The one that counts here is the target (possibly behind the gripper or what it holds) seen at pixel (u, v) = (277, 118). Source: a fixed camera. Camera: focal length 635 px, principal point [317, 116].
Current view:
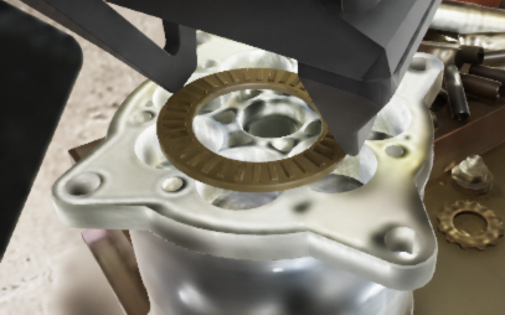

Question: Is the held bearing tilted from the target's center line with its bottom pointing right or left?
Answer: Left

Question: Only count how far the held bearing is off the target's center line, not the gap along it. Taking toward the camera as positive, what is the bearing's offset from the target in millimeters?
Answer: 19.5 mm

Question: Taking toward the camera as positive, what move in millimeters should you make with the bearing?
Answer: -19.5 mm

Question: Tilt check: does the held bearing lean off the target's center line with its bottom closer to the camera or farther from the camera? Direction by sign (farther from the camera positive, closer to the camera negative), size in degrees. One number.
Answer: 1

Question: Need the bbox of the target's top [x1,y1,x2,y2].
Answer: [33, 26, 456, 271]

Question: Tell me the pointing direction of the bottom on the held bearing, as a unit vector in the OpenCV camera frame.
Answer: [-0.06, 0.81, 0.59]

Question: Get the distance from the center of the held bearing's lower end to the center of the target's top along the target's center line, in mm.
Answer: 11.6 mm

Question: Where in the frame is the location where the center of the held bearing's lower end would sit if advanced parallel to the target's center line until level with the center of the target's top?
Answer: [259, 152]
